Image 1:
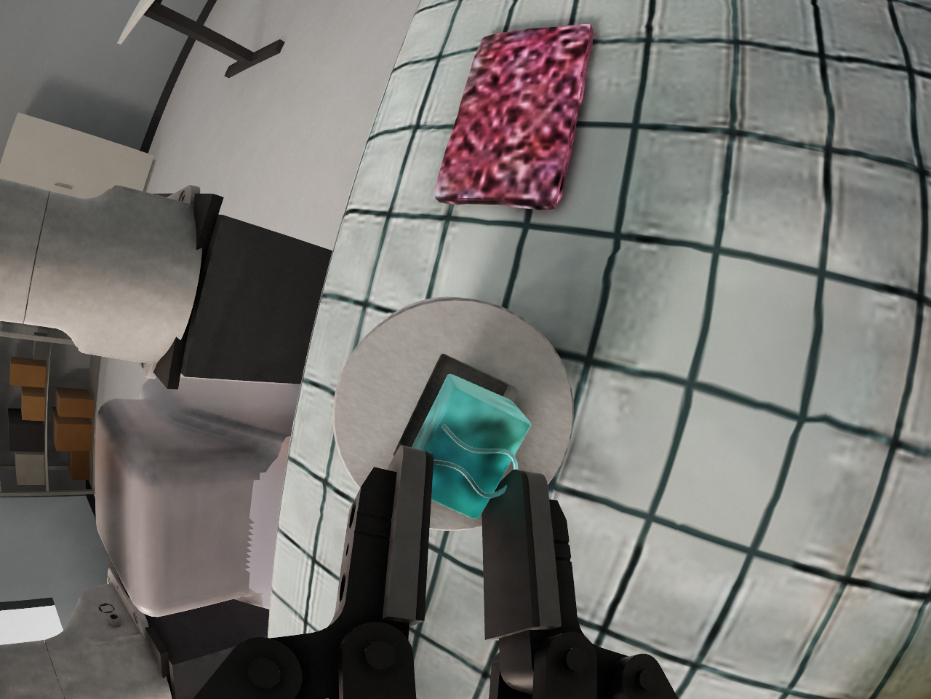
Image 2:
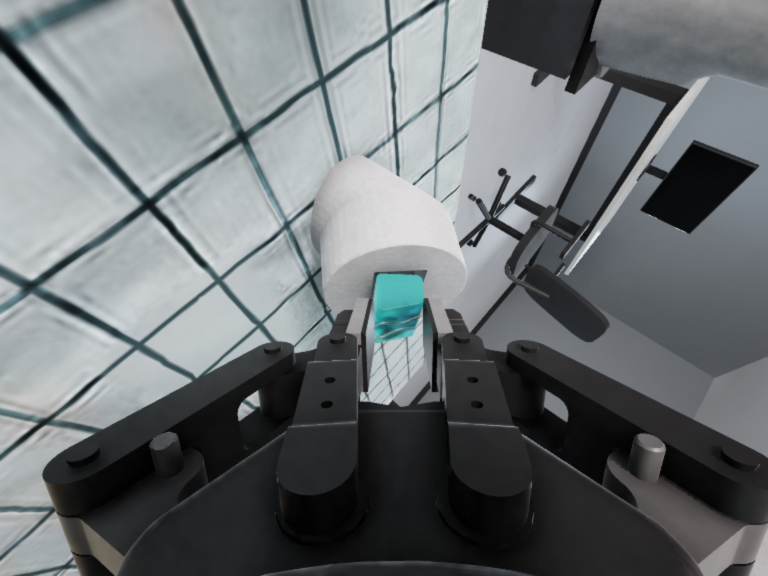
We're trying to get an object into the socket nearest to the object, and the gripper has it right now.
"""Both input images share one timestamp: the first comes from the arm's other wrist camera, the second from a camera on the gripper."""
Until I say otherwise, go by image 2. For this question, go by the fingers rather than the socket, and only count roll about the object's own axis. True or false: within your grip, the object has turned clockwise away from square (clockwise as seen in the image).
True
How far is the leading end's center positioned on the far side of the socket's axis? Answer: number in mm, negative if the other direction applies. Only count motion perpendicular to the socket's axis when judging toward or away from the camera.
-1.7
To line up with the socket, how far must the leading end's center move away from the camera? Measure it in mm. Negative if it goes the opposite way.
+1.7
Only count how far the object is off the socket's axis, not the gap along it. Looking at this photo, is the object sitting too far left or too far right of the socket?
It's sitting too far left.
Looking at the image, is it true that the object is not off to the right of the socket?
Yes
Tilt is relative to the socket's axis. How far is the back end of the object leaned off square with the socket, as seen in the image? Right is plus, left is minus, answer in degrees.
-5.2°
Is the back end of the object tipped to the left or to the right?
left
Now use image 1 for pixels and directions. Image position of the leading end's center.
(457, 431)
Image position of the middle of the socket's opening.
(455, 423)
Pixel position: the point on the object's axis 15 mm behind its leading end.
(467, 455)
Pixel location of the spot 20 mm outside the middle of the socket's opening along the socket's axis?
(462, 447)
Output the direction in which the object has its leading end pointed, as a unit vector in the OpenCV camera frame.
[-0.17, -0.21, 0.96]
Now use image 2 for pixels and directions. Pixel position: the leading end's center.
(395, 292)
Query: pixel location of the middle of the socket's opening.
(396, 291)
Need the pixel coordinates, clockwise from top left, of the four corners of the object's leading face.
(376, 272), (421, 274), (410, 309), (371, 308)
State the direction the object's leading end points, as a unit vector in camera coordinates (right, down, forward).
[-0.04, -0.80, 0.60]
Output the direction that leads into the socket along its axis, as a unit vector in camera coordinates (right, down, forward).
[-0.13, -0.83, 0.54]
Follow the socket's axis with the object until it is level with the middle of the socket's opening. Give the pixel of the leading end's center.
(394, 289)
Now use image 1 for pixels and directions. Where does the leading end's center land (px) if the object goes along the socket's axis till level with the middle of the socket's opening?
(456, 429)
